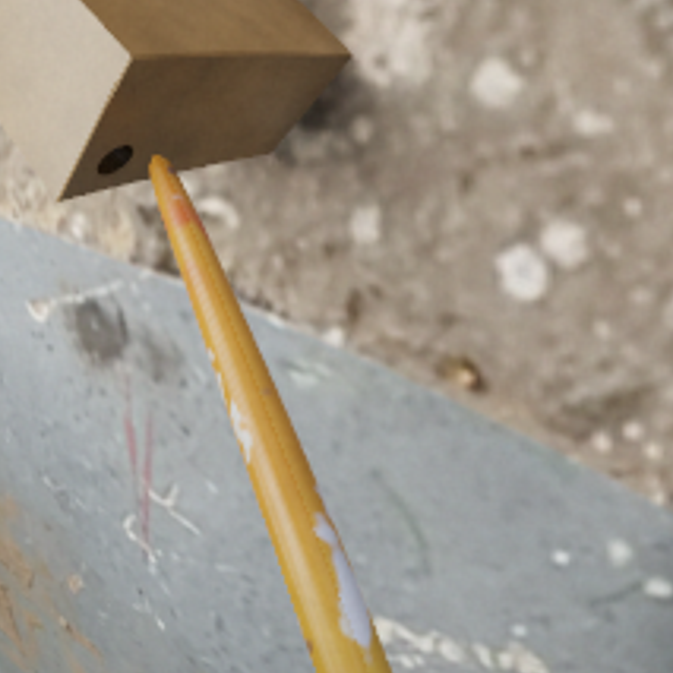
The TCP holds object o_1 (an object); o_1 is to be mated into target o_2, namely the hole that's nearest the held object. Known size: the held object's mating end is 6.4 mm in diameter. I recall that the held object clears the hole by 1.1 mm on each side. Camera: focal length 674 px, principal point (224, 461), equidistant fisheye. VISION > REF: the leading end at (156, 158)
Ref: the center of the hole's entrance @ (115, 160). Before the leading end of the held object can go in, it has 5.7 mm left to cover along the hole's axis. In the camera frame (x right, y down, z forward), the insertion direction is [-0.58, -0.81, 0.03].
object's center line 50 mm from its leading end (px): (242, 374)
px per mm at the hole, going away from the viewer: 2.3
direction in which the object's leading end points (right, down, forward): [-0.32, -0.90, 0.28]
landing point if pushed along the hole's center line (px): (140, 138)
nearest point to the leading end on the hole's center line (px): (130, 180)
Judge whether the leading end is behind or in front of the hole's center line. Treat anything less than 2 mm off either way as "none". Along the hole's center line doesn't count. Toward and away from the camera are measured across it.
none
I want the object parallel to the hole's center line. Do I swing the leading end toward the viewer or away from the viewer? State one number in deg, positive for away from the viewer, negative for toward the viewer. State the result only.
-17
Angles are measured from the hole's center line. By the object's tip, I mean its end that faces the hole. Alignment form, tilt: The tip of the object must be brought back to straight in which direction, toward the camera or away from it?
The tip must be brought back 17° toward the camera.
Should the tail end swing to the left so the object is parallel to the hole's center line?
no
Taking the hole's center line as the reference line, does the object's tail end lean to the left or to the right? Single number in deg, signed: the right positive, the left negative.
-12
